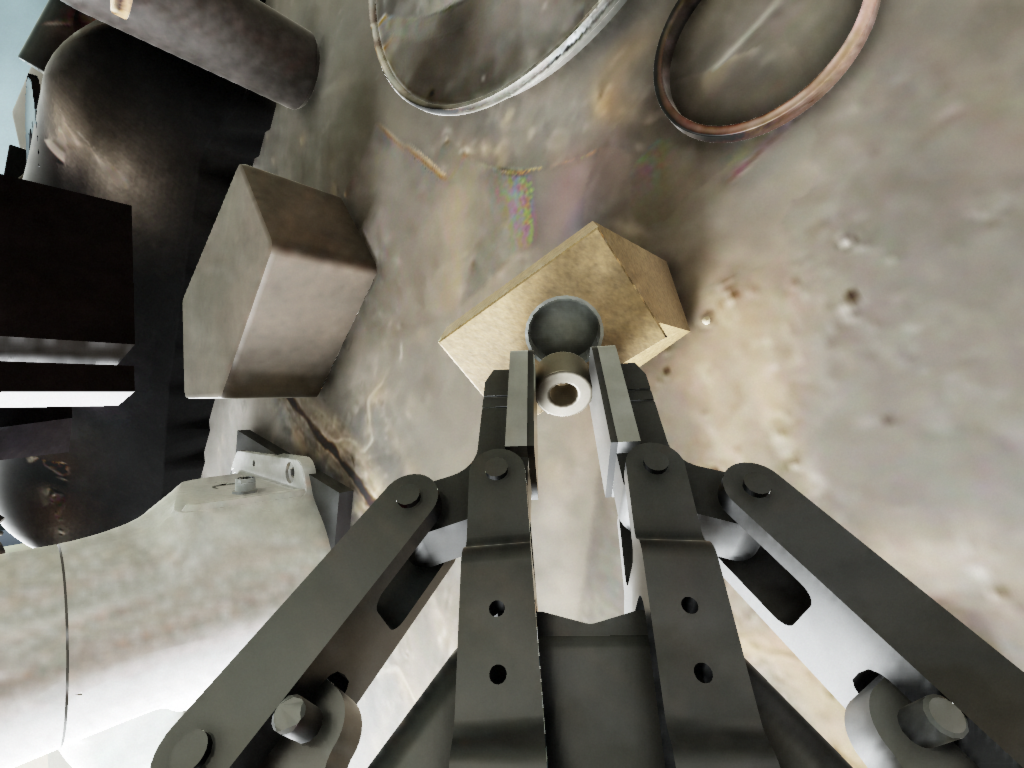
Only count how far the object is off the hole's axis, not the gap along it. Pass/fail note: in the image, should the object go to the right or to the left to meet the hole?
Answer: To the right

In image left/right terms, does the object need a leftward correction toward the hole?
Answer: No

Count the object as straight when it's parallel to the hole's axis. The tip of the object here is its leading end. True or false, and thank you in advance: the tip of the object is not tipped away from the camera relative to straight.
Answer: True

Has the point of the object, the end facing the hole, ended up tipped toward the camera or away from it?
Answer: Toward the camera

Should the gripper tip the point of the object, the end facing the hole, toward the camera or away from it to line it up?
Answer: Away from it

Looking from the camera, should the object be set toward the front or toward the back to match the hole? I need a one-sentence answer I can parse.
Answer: It should be set toward the front.
